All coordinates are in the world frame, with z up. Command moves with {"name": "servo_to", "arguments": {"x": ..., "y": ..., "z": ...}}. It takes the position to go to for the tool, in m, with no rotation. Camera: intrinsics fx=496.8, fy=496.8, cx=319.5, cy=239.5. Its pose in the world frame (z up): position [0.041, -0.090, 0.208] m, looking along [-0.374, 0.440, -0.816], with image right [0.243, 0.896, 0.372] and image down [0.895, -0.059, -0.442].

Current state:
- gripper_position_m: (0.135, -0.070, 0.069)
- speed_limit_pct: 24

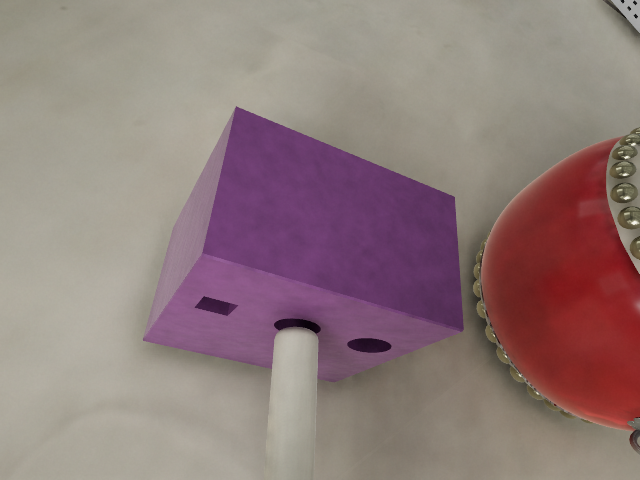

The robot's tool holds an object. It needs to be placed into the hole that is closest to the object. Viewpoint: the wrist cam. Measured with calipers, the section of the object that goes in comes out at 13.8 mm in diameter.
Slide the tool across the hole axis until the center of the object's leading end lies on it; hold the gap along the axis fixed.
{"name": "servo_to", "arguments": {"x": 0.136, "y": -0.068, "z": 0.062}}
